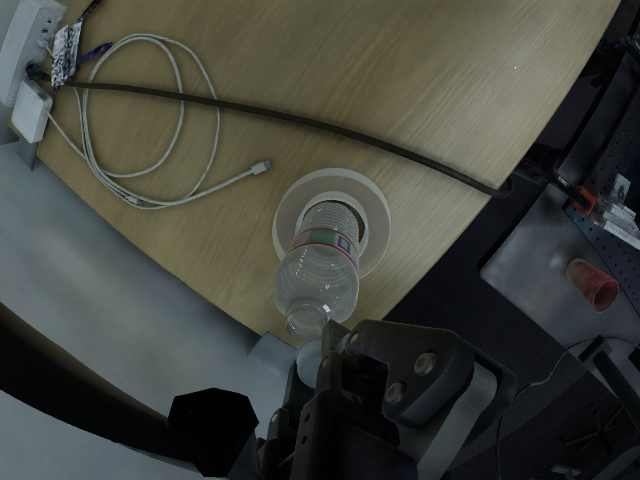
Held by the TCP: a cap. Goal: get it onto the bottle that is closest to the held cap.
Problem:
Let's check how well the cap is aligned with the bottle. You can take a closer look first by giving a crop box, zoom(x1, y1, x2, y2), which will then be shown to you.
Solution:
zoom(250, 280, 370, 400)
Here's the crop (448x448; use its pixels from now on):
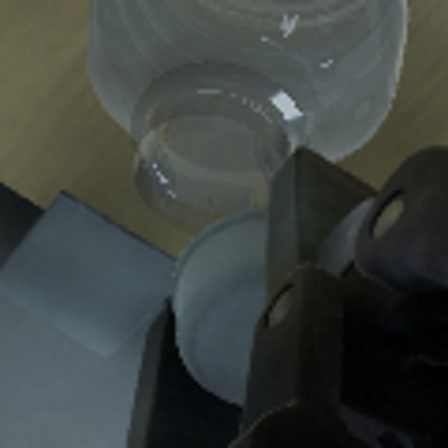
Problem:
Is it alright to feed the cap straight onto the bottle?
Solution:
Not yet. Tilt the cap's rear end 6.6 degrees left and 7.8 degrees away from the camera, pivoting on its leading end. Move the cap 13 mm left and 3 mm away from the camera. Then push it straight on.
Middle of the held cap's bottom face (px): (273, 290)
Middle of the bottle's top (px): (209, 180)
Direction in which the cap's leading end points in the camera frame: [-0.03, -0.25, 0.97]
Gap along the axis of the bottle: 27 mm
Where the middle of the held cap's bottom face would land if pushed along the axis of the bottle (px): (290, 178)
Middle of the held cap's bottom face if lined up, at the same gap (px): (181, 289)
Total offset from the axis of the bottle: 13 mm
